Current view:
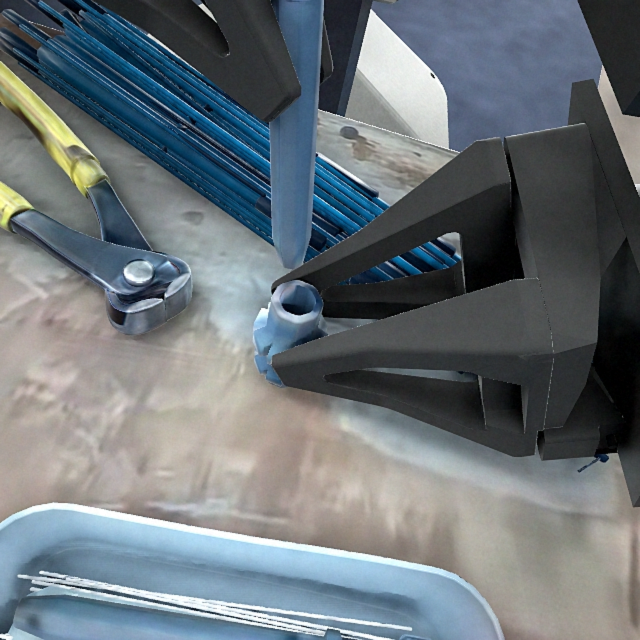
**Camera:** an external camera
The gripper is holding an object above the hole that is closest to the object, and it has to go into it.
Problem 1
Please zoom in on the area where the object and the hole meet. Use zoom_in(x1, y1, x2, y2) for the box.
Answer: zoom_in(140, 170, 370, 400)
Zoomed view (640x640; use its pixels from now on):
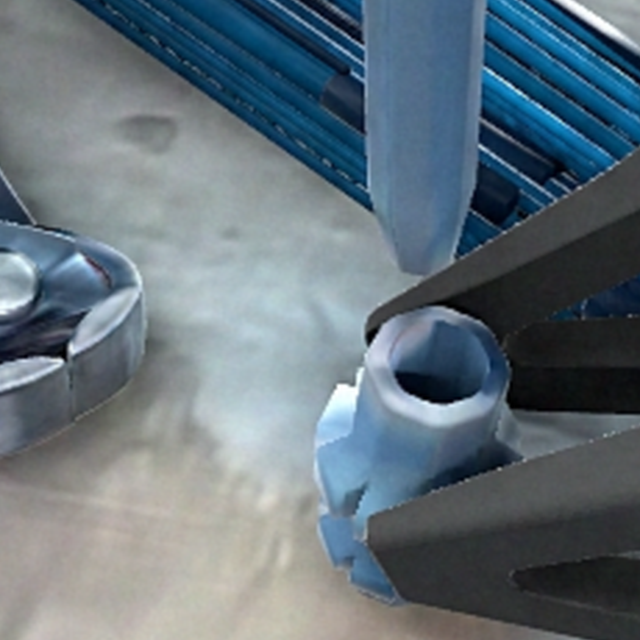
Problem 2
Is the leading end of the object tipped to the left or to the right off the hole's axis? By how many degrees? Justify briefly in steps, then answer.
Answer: Leading end at (421, 251)
20 mm back along its center line: (424, 95)
If it were straight, that would be at (449, 112)
The difference has a component of 28.4 px to the left
At about 11.15 px/mm, that's 28.4 / 11.15 = 2.5 mm
Its back end leans asin(2.5 / 20) = 7° that way, so its leading end points to the right
Final answer: right, 7 degrees
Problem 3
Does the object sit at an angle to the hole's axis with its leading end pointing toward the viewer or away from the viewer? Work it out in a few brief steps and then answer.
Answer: Leading end at (421, 251)
20 mm back along its center line: (424, 95)
If it were straight, that would be at (449, 112)
The difference has a component of 13.4 px away from the viewer
At about 8.11 px/mm, that's 13.4 / 8.11 = 1.7 mm
Its back end leans asin(1.7 / 20) = 5° that way, so its leading end points toward the viewer
Final answer: toward
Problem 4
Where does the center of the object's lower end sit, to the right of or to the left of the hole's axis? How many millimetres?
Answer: left, 4.2 mm
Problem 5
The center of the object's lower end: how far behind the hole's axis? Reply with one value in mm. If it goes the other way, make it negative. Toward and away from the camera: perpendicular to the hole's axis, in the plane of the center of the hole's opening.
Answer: +4.3
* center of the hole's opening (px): (439, 362)
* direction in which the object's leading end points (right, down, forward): [-0.05, 0.63, 0.77]
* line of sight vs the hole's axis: 36 degrees
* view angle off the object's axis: 45 degrees
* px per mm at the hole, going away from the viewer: 7.9
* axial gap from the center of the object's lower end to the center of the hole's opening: 11.7 mm
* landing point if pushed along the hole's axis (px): (407, 321)
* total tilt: 9 degrees
